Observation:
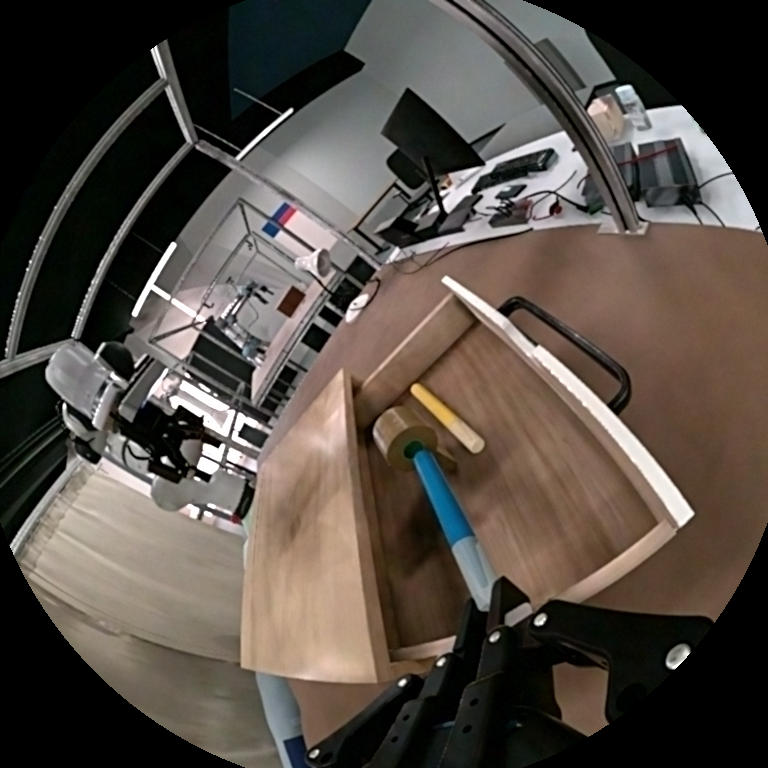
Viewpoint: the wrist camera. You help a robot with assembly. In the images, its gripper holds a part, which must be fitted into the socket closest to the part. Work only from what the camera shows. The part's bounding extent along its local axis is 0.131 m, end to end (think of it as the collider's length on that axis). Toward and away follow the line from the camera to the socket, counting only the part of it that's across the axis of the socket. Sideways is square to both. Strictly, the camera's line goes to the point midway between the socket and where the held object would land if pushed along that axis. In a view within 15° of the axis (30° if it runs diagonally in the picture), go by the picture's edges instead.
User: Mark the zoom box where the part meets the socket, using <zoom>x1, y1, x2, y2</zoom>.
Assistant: <zoom>390, 420, 490, 520</zoom>
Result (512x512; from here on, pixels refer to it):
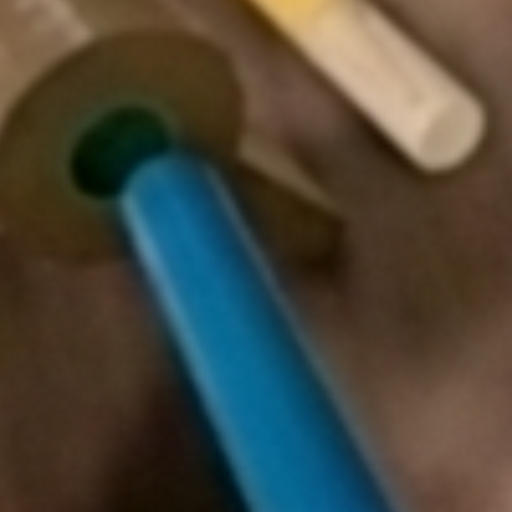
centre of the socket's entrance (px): (119, 153)
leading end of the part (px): (163, 185)
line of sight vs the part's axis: 38 degrees
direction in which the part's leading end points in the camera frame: [-0.15, -0.33, 0.93]
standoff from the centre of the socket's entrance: 11.2 mm
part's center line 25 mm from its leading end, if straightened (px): (240, 282)
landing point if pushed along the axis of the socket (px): (133, 147)

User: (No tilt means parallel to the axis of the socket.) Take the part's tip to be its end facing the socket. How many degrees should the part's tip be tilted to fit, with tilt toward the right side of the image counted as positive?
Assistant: -8°

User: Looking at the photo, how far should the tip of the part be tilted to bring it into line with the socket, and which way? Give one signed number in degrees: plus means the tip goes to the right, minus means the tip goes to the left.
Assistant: -8°

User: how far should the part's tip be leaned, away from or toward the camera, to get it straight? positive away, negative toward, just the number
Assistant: -8°

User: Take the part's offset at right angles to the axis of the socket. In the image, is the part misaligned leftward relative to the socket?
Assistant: No

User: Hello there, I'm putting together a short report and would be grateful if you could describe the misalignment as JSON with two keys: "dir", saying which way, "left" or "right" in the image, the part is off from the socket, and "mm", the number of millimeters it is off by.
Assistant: {"dir": "right", "mm": 2.3}
